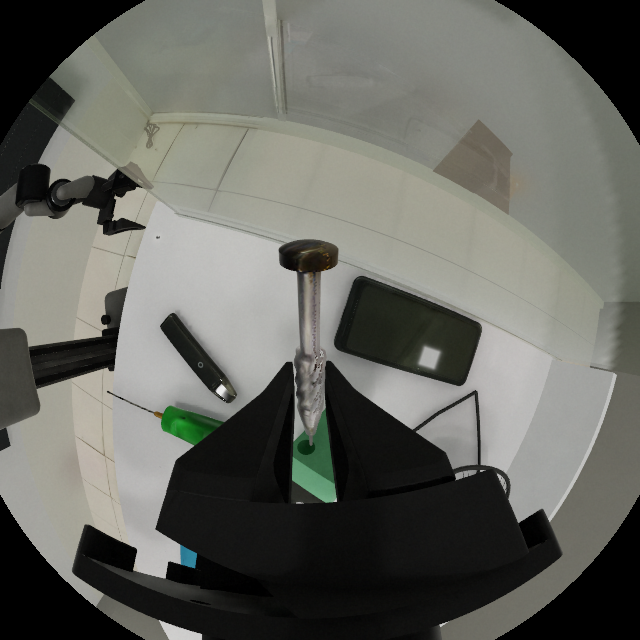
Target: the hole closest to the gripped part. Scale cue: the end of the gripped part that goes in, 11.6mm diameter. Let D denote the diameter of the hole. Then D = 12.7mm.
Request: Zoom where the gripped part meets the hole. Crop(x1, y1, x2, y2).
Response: crop(270, 400, 370, 500)
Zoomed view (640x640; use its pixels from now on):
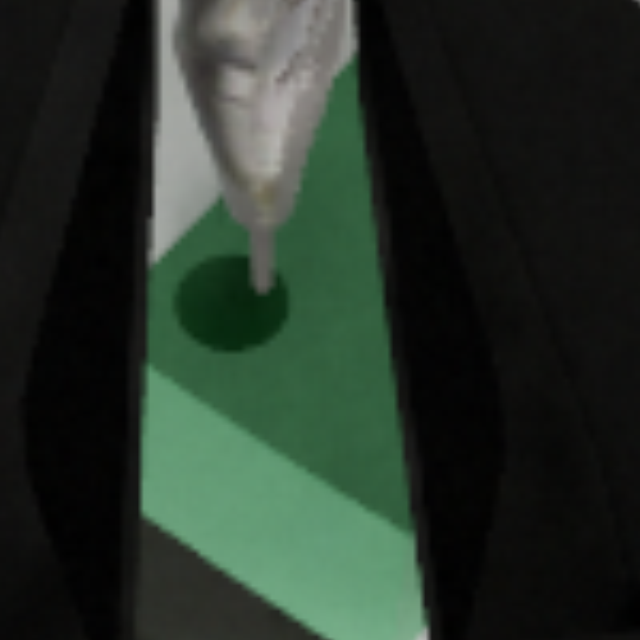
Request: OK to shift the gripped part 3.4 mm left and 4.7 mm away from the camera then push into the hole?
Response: Not yet. Swing the gripped part's tail end 4° away from the camera, pivoting on its leading end. Then make that move, and push it straight in.
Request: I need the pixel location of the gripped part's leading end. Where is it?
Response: [262, 283]
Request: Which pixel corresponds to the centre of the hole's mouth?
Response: [232, 302]
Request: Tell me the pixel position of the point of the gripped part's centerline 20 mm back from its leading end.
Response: [260, 190]
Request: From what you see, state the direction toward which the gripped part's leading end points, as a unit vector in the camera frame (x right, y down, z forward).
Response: [-0.02, 0.82, 0.58]
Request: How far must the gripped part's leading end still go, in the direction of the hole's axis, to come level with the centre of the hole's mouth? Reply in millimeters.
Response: 12.1 mm
